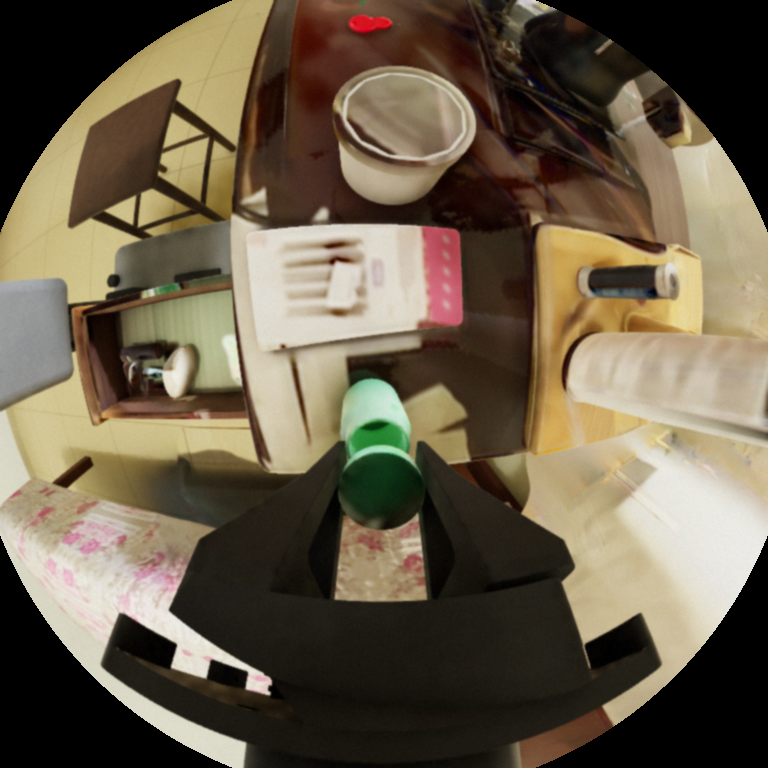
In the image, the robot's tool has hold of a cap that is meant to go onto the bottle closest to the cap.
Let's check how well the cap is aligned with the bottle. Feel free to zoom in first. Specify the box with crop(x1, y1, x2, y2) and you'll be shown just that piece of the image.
crop(310, 390, 490, 570)
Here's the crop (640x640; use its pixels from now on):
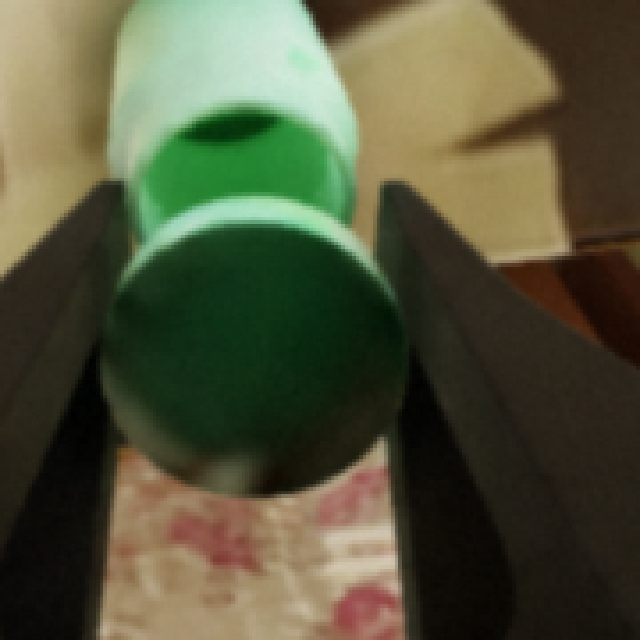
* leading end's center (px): (253, 329)
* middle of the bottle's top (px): (243, 206)
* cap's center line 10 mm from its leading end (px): (254, 365)
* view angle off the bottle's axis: 30°
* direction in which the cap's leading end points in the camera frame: [-0.02, -0.02, 1.00]
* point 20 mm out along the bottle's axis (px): (262, 313)
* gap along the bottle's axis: 8.3 mm
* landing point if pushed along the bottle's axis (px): (246, 286)
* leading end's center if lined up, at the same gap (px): (250, 246)
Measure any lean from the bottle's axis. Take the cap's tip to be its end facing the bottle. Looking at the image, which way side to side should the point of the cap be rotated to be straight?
Left
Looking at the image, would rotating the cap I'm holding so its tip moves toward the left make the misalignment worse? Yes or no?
No
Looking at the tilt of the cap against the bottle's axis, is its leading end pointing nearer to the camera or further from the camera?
further
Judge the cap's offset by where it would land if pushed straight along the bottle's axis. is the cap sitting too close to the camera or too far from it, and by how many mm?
too far from the camera, 10.3 mm
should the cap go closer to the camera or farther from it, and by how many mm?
closer to the camera, 10.3 mm
